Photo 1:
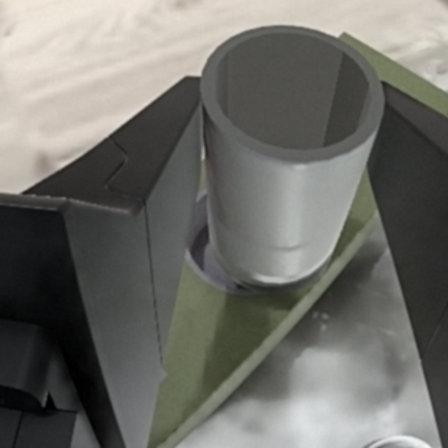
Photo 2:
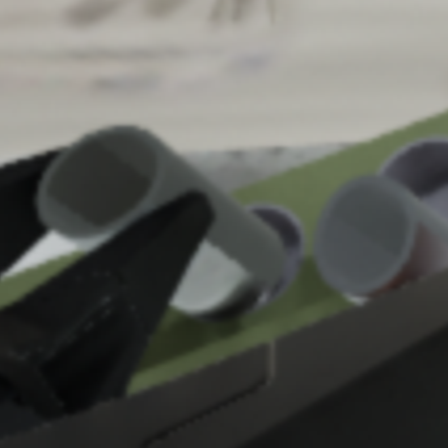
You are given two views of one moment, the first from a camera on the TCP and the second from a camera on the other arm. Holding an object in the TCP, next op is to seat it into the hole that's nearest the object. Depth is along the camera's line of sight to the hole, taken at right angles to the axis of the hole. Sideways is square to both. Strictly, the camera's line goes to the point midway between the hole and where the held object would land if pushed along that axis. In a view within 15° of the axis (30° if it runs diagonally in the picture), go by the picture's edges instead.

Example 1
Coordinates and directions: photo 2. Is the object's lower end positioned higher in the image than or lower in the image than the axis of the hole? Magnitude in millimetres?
lower, 5 mm
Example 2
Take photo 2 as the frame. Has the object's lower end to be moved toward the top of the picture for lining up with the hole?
yes
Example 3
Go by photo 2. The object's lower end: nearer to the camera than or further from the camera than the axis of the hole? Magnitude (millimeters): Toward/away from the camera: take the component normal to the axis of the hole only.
nearer, 7 mm
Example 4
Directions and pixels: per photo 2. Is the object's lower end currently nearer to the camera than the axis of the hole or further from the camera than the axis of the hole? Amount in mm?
nearer, 7 mm
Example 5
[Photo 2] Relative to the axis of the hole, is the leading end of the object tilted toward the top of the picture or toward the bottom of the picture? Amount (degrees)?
down, 2 degrees
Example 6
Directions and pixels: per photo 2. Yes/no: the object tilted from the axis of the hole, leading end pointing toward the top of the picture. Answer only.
no
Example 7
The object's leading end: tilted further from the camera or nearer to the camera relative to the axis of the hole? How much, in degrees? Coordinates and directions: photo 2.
0 degrees
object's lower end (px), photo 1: [271, 237]
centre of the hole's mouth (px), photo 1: [245, 233]
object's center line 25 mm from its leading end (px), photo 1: [278, 191]
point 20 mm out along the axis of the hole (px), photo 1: [246, 203]
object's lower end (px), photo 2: [231, 270]
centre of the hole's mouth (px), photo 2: [245, 258]
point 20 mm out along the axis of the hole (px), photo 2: [208, 234]
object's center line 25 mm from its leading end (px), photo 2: [184, 237]
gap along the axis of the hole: 10 mm
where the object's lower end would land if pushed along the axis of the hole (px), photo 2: [250, 282]
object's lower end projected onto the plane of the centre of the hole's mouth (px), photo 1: [269, 251]
